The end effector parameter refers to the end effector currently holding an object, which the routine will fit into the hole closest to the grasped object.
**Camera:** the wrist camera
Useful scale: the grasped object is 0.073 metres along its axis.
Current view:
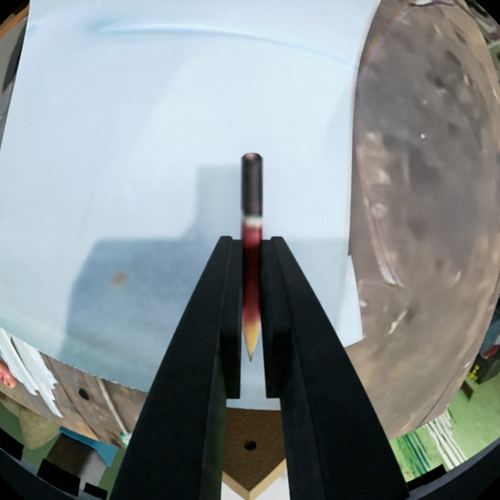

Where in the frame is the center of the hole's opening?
[250, 445]
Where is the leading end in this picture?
[250, 361]
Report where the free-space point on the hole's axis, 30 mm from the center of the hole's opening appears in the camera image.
[250, 415]
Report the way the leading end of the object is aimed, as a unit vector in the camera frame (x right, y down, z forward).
[-0.01, 0.99, 0.13]
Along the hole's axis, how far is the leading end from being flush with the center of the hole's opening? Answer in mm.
63.4 mm
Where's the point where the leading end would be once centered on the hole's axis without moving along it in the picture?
[249, 364]
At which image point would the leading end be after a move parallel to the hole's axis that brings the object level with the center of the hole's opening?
[250, 442]
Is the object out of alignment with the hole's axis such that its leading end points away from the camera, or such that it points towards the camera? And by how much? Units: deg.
towards, 5.9 degrees
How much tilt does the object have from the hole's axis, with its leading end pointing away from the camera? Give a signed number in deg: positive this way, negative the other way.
-5.9
